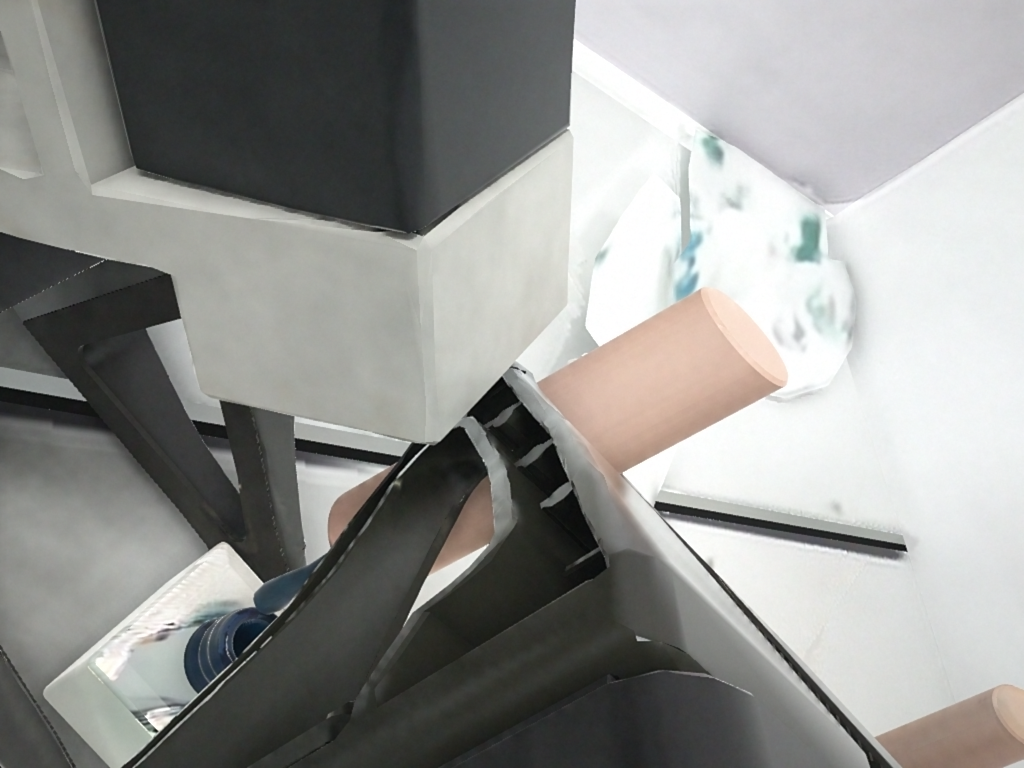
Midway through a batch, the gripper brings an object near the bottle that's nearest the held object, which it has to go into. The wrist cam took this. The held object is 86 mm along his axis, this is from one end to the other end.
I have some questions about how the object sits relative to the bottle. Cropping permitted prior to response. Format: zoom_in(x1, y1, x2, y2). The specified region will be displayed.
zoom_in(160, 520, 360, 720)
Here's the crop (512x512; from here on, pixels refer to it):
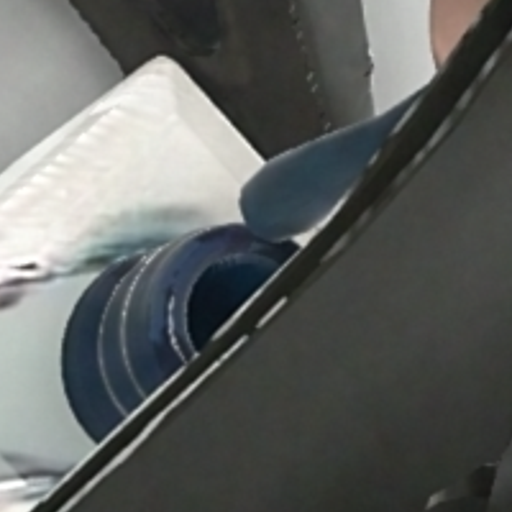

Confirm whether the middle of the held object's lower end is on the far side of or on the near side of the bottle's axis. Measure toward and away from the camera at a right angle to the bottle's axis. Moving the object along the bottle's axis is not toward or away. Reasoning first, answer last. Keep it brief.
Leading end at [259, 212], bottle at [251, 314]
Gap along the axis ≈ 3.3 mm
Pushed straight in, it lands at [236, 226]
Its miss has a component of 26.1 px to the far side
Scale that way ≈ 15.9 px/mm
Offset = 26.1 / 15.9 = 1.6 mm
=> far side

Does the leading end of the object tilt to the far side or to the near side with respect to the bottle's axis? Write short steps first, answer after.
If it were straight, the object would be seen about 28° from end-on
It's seen about 41° from end-on
Its rear end leans 41 - 28 = 13° to the far side, so its leading end points to the near side
=> near side

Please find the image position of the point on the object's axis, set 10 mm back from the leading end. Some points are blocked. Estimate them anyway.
[364, 153]

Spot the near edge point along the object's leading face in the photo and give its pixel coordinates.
[232, 226]

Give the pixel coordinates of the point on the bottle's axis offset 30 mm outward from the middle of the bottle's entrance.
[501, 183]

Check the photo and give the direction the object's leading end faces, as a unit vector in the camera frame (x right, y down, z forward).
[-0.74, 0.45, 0.49]
